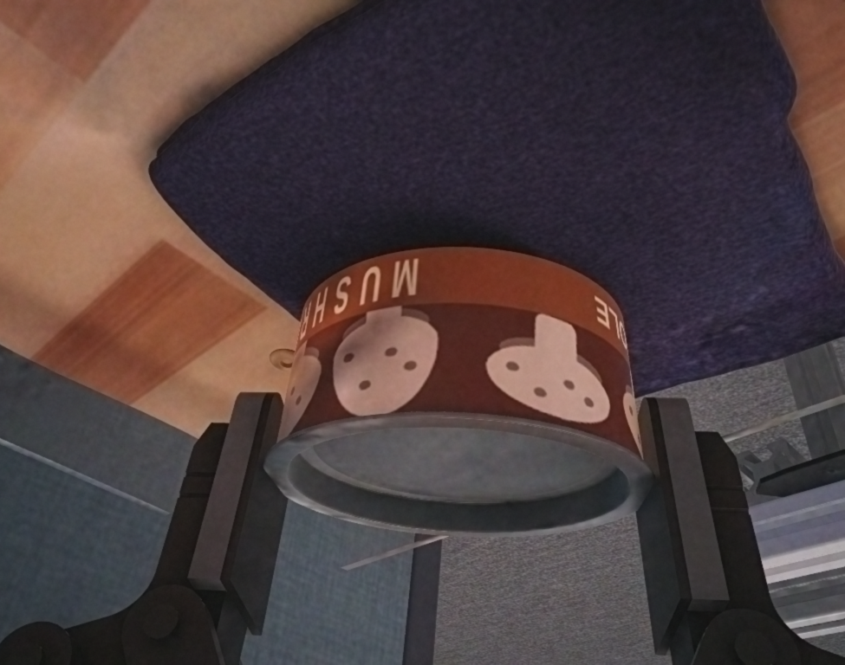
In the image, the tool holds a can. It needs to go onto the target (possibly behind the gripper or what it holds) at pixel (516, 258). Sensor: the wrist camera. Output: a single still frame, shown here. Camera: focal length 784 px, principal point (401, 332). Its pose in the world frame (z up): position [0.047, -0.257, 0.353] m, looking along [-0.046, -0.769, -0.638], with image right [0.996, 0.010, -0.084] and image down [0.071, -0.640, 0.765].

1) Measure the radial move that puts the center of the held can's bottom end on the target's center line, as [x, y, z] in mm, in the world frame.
[9.4, 13.0, 0.0]
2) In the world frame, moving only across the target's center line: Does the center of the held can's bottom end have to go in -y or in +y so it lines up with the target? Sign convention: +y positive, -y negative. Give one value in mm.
13.0
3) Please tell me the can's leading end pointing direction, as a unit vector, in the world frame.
[-0.02, 0.20, -0.98]
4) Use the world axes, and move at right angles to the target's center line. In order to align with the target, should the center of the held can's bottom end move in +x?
yes
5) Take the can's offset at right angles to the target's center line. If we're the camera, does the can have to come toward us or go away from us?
toward us
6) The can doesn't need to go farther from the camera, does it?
No, it doesn't.
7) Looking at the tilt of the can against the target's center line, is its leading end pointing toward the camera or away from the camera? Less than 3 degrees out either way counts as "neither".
toward
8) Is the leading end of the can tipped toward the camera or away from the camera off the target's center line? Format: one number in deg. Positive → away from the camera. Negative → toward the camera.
-12
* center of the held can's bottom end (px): (460, 335)
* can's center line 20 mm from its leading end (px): (456, 432)
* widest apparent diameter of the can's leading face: 322 px
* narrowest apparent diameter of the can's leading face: 153 px
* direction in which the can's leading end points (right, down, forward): [0.07, -0.88, 0.47]
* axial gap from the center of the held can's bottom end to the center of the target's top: 8.7 mm
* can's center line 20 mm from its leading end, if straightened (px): (456, 421)
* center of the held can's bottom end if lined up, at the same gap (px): (517, 292)
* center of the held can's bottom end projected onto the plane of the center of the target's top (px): (461, 301)
